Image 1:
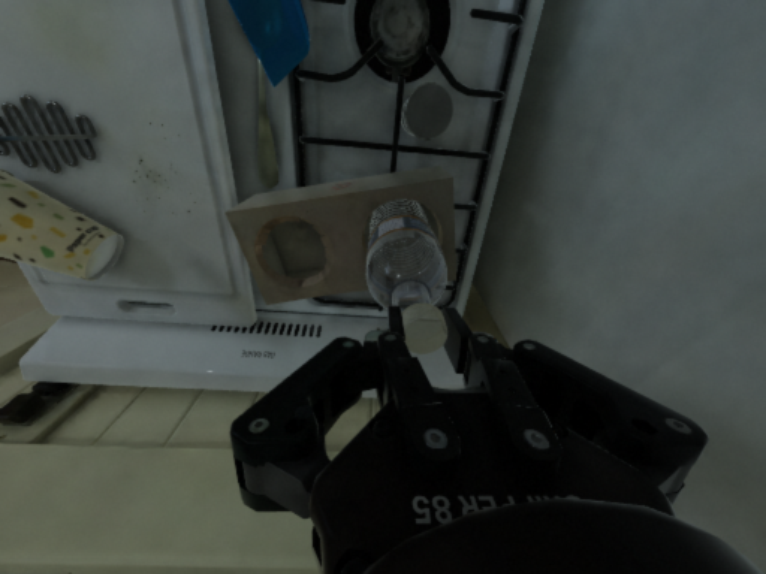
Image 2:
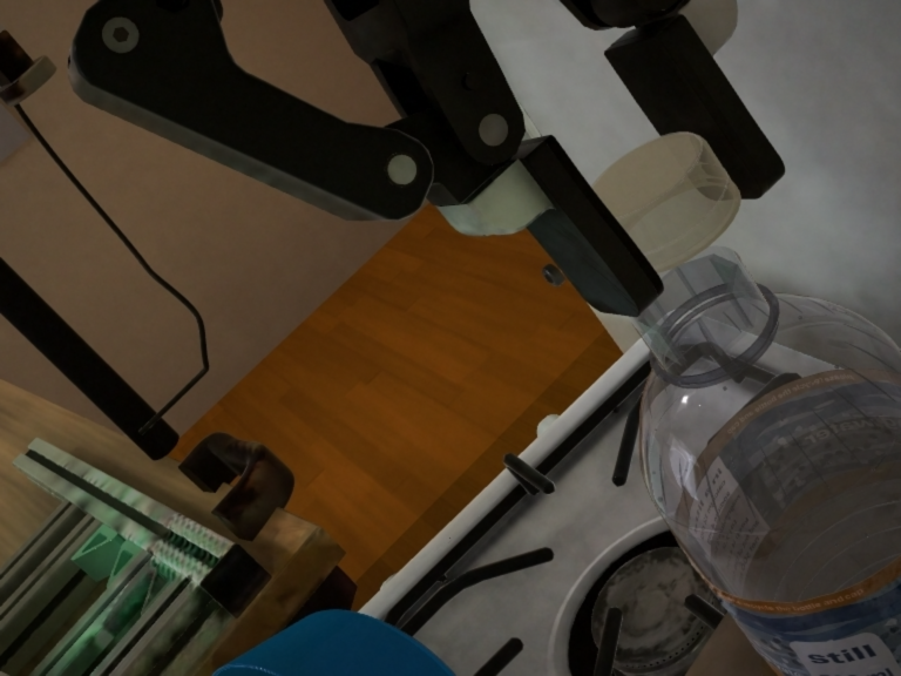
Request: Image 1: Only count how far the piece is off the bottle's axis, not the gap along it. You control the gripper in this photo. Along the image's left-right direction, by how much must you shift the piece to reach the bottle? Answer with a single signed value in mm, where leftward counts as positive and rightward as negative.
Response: +4 mm
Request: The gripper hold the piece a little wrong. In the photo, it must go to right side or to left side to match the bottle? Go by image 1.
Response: Left side
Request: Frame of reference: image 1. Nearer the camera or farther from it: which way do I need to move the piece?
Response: Nearer the camera.
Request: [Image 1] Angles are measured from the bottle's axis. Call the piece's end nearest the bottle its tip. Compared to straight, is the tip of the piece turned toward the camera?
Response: No
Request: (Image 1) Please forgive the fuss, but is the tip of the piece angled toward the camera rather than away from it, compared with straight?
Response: No
